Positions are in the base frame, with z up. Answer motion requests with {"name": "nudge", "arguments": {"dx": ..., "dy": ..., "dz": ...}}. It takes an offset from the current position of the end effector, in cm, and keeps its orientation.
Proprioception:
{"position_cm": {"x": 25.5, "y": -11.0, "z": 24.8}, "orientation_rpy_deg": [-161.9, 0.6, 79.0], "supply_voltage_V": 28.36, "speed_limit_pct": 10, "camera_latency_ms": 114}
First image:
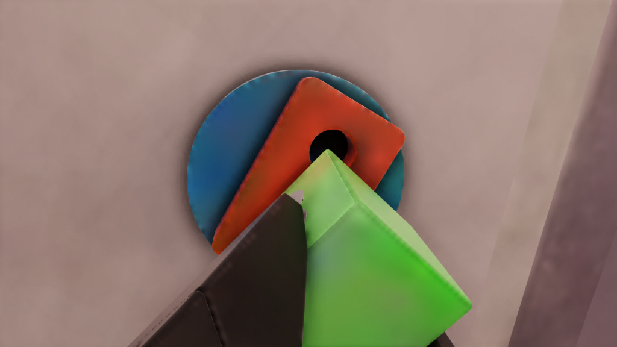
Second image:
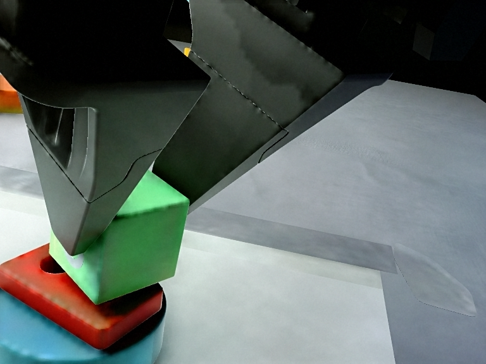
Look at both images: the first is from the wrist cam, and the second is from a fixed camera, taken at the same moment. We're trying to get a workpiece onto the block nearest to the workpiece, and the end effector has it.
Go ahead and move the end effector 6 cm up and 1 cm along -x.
{"name": "nudge", "arguments": {"dx": -1.0, "dy": 0.0, "dz": 6.0}}
